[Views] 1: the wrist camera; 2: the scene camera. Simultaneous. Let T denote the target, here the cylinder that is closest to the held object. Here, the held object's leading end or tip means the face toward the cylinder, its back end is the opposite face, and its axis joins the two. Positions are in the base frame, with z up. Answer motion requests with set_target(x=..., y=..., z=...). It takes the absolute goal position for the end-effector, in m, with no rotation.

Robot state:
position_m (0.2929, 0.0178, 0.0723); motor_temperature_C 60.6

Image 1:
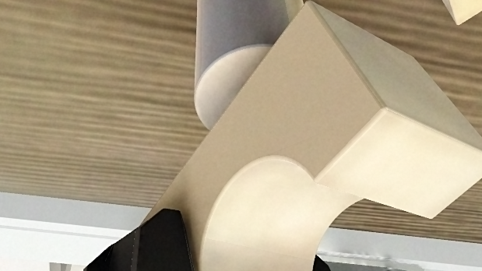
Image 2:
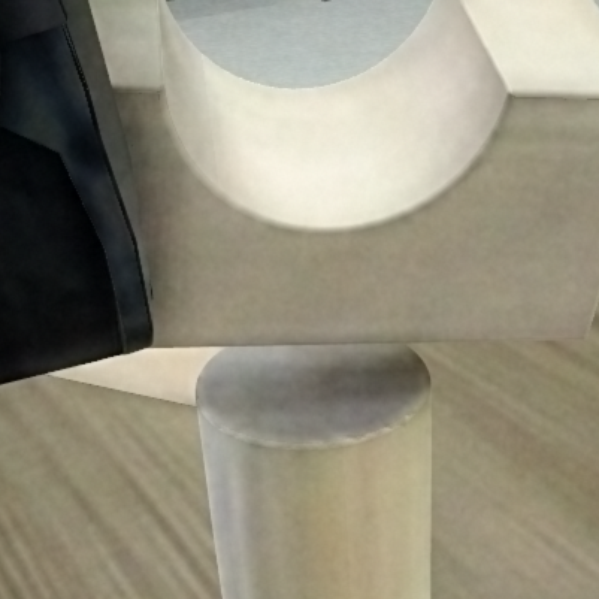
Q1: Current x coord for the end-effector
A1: 0.2929
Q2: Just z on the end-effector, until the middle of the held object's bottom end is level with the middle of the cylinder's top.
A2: set_target(x=0.2929, y=0.0178, z=0.0574)
